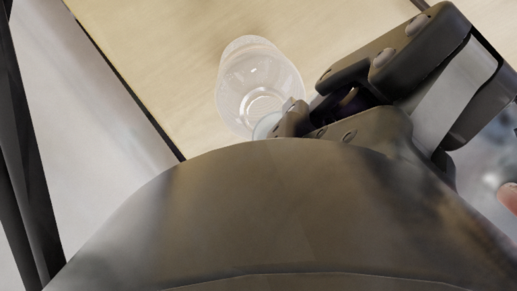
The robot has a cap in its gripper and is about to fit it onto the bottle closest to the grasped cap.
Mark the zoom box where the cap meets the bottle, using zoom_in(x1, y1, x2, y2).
zoom_in(200, 70, 320, 190)
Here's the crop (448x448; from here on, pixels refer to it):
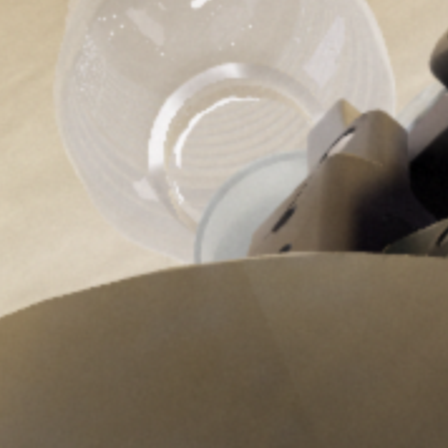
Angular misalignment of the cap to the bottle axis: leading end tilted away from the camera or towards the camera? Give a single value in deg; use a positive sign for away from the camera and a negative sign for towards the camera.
-3
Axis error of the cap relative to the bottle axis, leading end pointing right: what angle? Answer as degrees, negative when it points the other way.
0
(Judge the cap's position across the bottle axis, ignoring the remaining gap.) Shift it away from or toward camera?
Toward
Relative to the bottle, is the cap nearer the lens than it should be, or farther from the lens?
Farther
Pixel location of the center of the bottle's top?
(244, 162)
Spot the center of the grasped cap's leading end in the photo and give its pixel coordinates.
(297, 247)
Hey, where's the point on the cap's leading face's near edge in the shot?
(267, 154)
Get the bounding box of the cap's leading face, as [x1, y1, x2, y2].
[193, 148, 400, 341]
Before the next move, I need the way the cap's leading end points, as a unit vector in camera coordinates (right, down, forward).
[-0.09, -0.42, 0.90]
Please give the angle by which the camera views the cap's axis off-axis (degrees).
25 degrees
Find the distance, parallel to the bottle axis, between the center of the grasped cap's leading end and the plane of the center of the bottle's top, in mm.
34.9 mm
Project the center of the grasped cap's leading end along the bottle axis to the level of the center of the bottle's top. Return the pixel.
(271, 173)
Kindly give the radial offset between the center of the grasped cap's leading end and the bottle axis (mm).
4.8 mm
